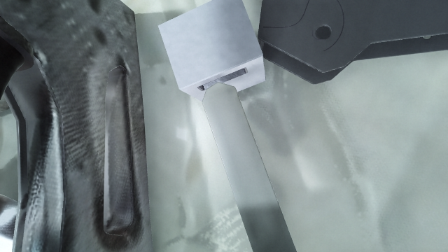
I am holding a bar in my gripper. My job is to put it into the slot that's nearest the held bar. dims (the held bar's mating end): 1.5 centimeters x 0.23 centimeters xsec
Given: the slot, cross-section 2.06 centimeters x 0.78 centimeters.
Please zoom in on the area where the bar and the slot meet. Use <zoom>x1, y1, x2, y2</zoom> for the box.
<zoom>160, 50, 320, 210</zoom>
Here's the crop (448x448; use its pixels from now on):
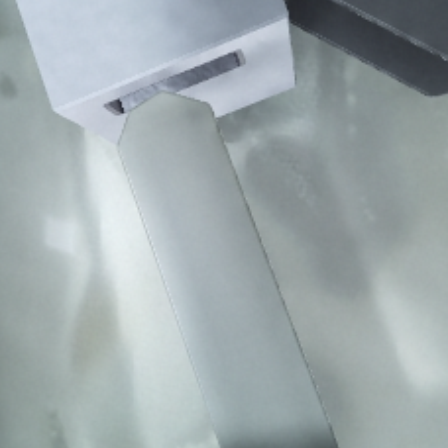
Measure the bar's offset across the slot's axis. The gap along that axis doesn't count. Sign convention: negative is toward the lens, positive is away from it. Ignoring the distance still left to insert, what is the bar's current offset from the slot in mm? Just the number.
-3.9
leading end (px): (151, 96)
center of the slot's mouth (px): (175, 84)
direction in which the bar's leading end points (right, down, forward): [-0.32, -0.93, 0.15]
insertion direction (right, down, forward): [-0.33, -0.94, 0.12]
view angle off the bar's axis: 72°
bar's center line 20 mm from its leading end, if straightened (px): (196, 224)
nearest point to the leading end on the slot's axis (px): (179, 94)
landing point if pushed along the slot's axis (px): (147, 86)
